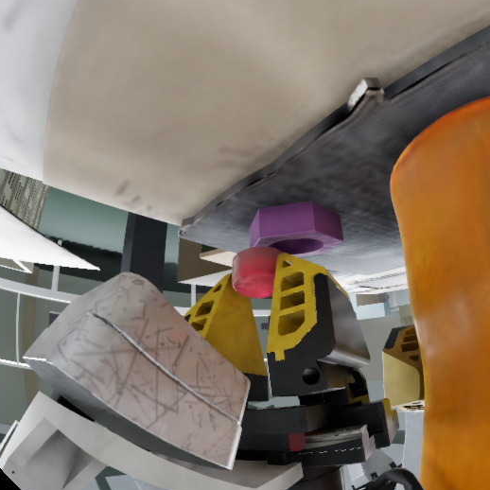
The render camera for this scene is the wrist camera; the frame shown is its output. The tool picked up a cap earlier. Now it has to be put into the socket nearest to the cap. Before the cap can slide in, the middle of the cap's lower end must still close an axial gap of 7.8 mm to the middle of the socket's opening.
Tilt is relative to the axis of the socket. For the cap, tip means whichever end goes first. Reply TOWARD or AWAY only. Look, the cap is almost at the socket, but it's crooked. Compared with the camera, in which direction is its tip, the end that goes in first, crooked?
AWAY
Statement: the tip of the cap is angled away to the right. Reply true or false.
false
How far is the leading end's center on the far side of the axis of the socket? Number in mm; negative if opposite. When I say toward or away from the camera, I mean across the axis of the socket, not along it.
-2
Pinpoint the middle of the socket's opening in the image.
(295, 247)
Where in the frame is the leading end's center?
(260, 261)
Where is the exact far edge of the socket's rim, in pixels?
(294, 254)
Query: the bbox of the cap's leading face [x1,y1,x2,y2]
[232, 245, 287, 274]
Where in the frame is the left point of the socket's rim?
(266, 248)
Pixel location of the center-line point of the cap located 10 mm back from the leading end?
(260, 276)
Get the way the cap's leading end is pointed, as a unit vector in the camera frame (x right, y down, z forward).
[-0.08, -0.76, 0.64]
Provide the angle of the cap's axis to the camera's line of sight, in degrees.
58
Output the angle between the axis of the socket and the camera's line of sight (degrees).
74
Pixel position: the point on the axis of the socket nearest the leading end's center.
(296, 260)
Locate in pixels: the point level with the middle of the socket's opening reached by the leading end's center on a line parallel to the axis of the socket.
(259, 248)
